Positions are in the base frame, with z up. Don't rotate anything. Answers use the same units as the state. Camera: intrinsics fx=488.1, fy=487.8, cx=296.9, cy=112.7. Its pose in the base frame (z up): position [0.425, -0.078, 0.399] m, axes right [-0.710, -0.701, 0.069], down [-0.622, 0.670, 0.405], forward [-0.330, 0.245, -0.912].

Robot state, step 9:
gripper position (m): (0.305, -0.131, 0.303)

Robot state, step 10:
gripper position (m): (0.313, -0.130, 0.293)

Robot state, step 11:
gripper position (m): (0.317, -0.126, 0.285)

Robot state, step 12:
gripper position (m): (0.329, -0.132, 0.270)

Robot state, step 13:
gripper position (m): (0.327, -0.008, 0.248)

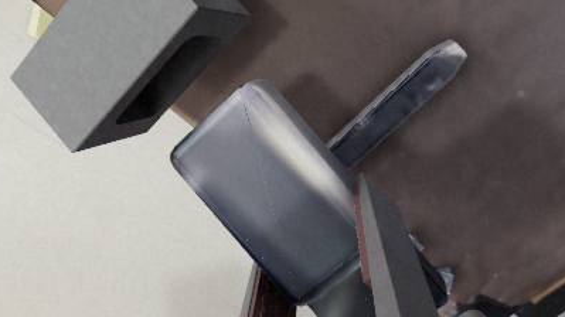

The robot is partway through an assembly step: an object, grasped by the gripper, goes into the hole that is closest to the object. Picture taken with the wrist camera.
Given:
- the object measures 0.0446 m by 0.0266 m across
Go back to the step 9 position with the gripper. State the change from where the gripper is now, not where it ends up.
(-0.022, -0.123, 0.055)

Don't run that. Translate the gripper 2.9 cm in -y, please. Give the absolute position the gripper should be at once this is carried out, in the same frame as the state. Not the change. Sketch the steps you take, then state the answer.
Now at (0.327, -0.008, 0.248)
Move by (0.000, -0.029, 0.000)
x: 0.327 + 0.000 = 0.327
y: -0.008 - 0.029 = -0.037
z: 0.248 + 0.000 = 0.248
Answer: (0.327, -0.037, 0.248)
